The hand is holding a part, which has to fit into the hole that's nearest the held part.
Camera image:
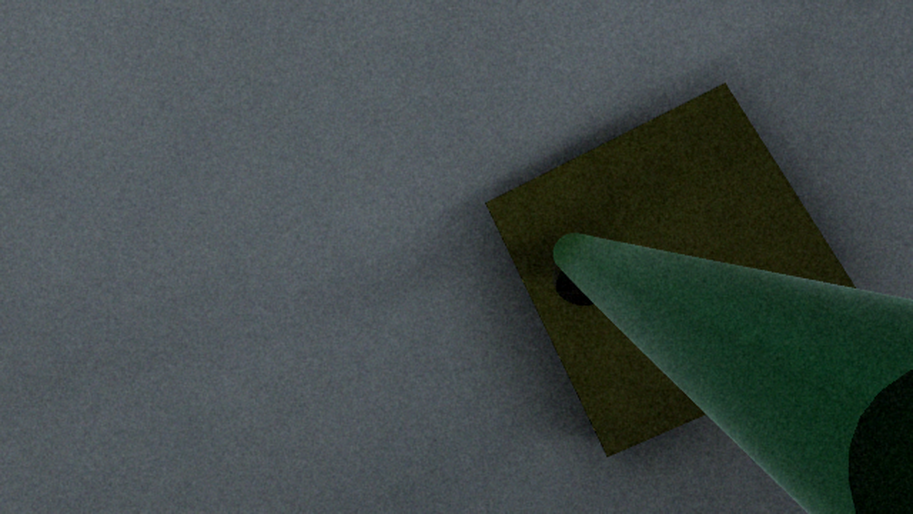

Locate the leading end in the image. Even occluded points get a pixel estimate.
(573, 252)

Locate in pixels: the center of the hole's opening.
(585, 273)

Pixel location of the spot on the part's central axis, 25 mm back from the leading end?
(591, 261)

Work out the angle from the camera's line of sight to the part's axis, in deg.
7

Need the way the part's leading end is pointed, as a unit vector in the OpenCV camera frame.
[0.09, -0.06, 0.99]

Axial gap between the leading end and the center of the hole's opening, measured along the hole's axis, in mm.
Unclear when looking along the axis: roughly 0 to 12 mm. A side view would settle it.

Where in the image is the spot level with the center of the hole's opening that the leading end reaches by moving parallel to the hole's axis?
(573, 257)

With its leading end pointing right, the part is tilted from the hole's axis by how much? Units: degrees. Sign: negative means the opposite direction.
-7

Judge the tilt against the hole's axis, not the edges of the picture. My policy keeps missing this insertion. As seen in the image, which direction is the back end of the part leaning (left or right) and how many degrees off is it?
Right, 7 degrees

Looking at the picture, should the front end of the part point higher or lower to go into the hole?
lower

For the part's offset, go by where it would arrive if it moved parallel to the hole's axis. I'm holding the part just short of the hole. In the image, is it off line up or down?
up

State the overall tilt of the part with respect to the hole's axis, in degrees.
15
